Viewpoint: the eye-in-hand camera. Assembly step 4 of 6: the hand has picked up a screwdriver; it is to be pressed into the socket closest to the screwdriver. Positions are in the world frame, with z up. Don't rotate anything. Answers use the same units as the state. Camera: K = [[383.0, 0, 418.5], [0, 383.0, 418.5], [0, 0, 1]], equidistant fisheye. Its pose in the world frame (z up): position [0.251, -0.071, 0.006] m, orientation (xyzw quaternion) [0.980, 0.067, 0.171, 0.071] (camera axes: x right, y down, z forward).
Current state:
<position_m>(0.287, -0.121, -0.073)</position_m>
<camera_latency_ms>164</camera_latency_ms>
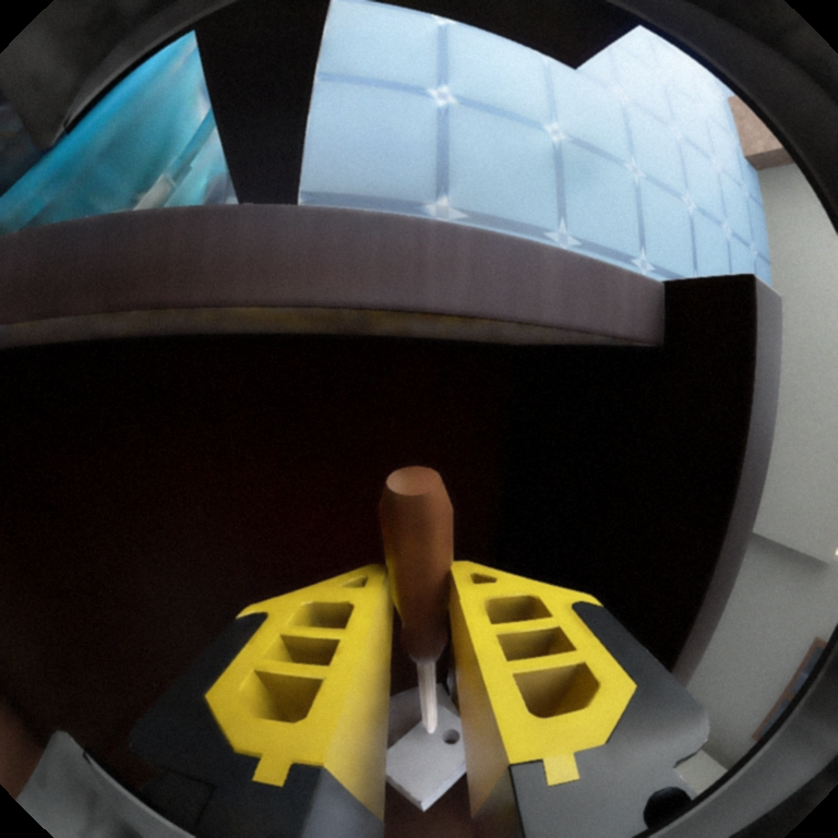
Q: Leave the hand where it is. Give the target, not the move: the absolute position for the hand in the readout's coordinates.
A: (0.287, -0.121, -0.073)
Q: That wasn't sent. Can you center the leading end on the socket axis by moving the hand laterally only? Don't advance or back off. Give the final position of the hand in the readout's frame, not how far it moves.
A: (0.294, -0.120, -0.068)
